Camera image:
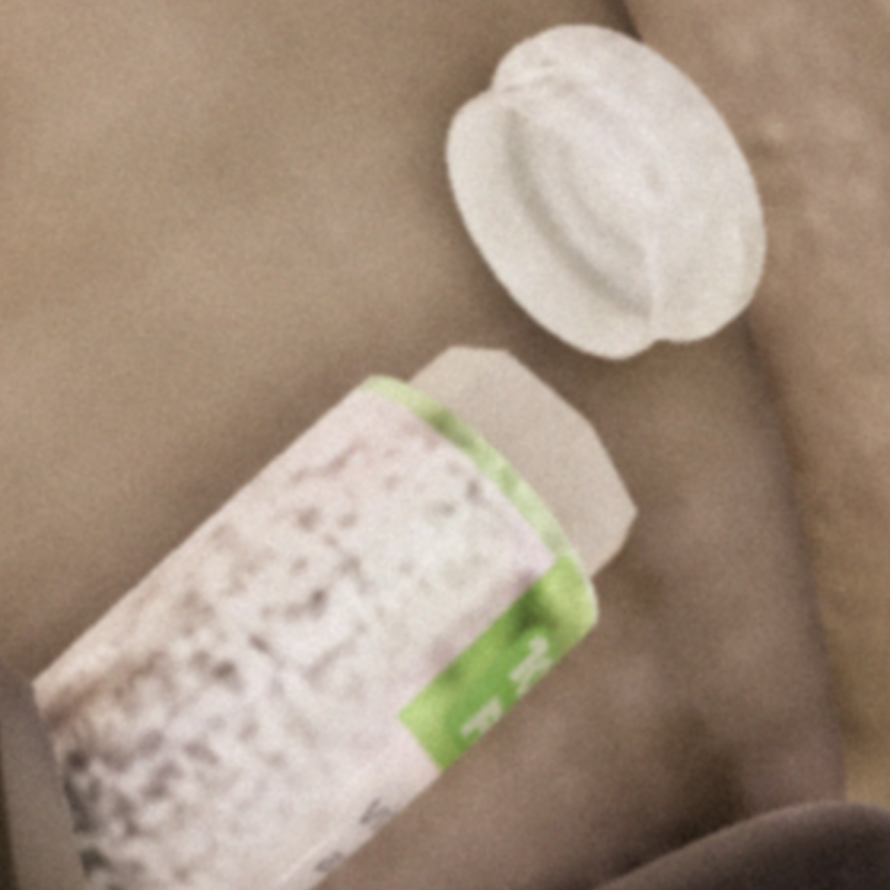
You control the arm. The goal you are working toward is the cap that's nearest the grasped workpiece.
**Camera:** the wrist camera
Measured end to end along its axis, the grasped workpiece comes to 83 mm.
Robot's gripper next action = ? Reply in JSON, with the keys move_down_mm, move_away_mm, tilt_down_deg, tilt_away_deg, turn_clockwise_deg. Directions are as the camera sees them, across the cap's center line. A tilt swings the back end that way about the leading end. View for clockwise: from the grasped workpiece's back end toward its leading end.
{"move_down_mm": -15.8, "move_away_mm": -0.5, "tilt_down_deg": -5, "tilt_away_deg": 1, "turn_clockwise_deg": 0}

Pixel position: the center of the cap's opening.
[545, 233]

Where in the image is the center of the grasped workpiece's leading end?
[538, 447]

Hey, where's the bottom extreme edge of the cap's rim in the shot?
[630, 351]

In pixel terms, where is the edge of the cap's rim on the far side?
[501, 277]

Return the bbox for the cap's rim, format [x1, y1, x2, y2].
[451, 103, 652, 353]

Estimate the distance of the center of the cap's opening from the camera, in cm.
8.3 cm

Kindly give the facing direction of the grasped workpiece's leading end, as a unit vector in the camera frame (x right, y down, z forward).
[0.75, -0.66, 0.05]

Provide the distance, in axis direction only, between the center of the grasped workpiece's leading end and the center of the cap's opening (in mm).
13.4 mm

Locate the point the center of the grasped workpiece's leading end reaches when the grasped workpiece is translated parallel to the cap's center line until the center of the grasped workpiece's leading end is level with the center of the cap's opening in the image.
[640, 370]
